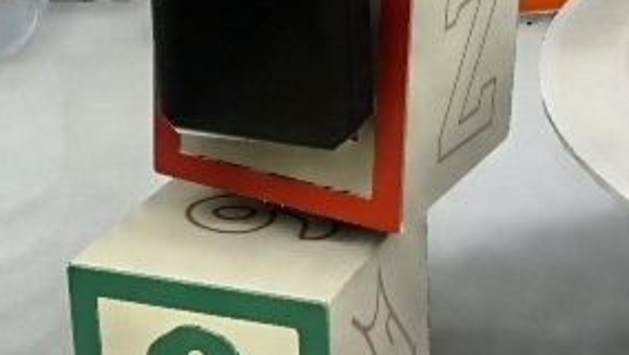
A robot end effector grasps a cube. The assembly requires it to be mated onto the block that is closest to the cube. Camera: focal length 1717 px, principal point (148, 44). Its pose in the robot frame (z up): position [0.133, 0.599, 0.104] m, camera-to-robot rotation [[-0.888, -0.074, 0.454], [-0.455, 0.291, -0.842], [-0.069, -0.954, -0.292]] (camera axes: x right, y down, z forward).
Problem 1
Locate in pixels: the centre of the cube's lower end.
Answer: (335, 155)

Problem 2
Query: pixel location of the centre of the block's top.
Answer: (251, 225)

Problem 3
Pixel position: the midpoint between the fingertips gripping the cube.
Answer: (331, 77)

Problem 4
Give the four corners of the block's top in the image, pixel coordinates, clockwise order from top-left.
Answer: (62, 263), (189, 161), (429, 189), (328, 304)

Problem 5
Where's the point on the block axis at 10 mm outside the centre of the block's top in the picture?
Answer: (247, 138)

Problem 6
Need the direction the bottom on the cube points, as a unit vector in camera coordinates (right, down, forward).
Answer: [0.00, 0.94, 0.34]

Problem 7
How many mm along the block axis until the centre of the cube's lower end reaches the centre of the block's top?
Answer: 4 mm

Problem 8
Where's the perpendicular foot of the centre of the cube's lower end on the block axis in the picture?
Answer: (249, 187)

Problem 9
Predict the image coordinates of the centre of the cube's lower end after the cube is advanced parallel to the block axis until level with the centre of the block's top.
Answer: (337, 191)

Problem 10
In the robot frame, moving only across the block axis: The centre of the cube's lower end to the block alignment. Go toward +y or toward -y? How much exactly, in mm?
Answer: 12 mm +y

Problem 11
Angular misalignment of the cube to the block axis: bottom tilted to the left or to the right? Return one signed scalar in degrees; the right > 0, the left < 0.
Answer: -4

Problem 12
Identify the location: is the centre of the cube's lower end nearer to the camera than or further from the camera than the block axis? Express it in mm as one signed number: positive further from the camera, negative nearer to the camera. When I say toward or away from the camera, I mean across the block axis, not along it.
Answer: 9

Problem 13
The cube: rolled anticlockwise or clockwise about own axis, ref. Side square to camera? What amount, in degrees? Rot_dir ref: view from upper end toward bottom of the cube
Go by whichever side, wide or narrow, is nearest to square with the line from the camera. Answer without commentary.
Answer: 26° clockwise

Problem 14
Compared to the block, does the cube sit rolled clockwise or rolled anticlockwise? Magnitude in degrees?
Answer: 5° clockwise

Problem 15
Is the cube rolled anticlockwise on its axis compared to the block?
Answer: No

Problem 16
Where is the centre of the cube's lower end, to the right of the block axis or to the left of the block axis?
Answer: Right

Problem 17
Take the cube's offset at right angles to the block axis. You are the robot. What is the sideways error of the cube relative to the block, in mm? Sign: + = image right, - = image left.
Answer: +10 mm

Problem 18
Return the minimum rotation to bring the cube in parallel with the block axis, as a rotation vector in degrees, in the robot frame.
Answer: [1, 5, 0]

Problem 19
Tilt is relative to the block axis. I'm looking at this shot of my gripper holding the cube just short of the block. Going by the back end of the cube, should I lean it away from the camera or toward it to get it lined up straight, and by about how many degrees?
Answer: Away from the camera, 2°

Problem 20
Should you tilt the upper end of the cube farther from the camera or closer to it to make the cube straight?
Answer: farther

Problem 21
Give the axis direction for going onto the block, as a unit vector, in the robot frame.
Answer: [0.00, 0.00, -1.00]
